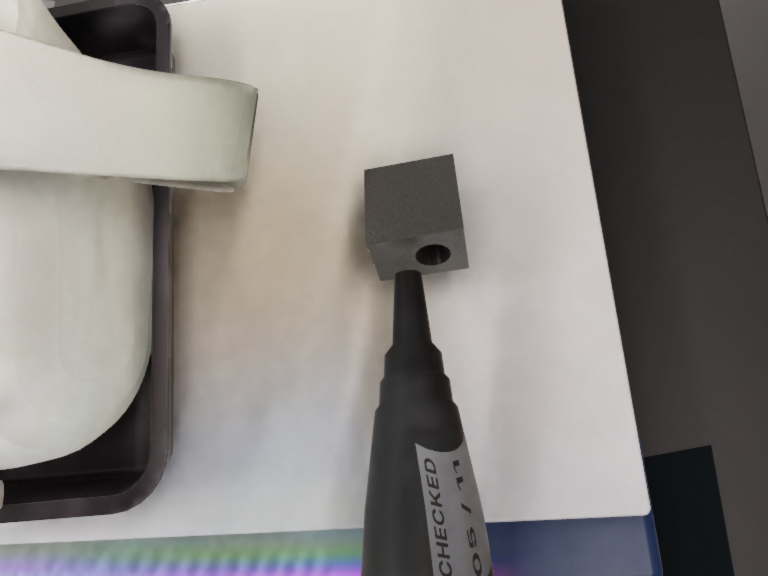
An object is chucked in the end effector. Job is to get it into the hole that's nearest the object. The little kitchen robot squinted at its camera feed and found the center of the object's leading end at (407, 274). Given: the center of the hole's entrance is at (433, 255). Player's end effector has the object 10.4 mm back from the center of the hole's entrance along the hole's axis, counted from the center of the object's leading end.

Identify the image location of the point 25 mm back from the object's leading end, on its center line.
(412, 341)
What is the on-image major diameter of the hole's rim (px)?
36 px
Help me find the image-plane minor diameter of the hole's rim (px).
21 px
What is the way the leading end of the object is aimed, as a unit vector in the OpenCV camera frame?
[-0.04, -0.94, 0.33]
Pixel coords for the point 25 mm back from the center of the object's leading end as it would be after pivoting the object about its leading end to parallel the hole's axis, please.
(411, 335)
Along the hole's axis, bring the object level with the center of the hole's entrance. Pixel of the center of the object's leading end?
(406, 252)
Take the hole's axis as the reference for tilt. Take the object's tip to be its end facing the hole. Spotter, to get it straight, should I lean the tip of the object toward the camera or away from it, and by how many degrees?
Away from the camera, 14°
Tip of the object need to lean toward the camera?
No
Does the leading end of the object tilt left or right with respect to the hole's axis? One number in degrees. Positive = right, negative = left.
1
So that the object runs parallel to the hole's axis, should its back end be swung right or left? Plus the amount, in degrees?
right, 1°
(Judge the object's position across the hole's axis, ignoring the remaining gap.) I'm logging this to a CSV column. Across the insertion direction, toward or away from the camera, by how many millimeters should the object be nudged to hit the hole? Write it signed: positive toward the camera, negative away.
-3
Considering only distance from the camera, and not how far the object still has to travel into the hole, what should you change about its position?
Move it farther from the camera
